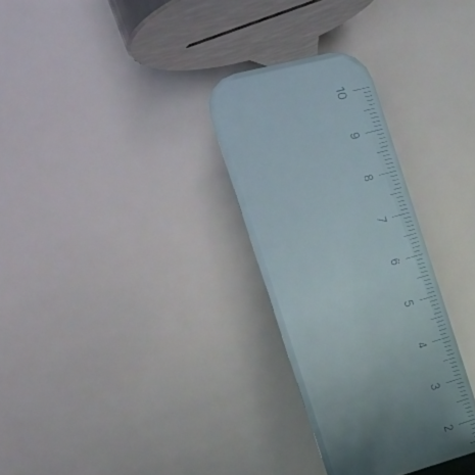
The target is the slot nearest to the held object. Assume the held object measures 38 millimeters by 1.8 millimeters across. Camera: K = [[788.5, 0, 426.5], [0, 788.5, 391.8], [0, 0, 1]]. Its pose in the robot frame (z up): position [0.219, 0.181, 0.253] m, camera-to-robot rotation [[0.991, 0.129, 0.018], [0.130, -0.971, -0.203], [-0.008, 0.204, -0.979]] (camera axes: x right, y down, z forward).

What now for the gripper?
Tilt the held object's back end 9 degrees away from the camera, pivoting on its leading end. Turn it 17 degrees counterclockwise, as seen from its back end. Move the held object 0.2 cm left and 1.1 cm away from the camera. Then guide it straight in.
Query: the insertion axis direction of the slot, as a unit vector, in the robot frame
[-0.43, 0.90, 0.00]
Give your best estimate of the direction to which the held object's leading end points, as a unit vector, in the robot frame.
[-0.43, 0.89, -0.16]
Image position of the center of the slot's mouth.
(260, 20)
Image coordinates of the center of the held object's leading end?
(282, 62)
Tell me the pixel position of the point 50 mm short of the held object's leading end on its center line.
(351, 275)
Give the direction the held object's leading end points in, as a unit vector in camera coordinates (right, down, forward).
[-0.31, -0.95, -0.03]
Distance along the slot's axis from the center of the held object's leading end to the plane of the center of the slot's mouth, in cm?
1.3 cm
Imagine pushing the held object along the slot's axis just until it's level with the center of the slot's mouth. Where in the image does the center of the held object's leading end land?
(262, 3)
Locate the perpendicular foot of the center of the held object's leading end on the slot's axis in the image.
(279, 76)
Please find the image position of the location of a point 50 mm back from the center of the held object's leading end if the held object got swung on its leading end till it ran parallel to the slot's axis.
(354, 275)
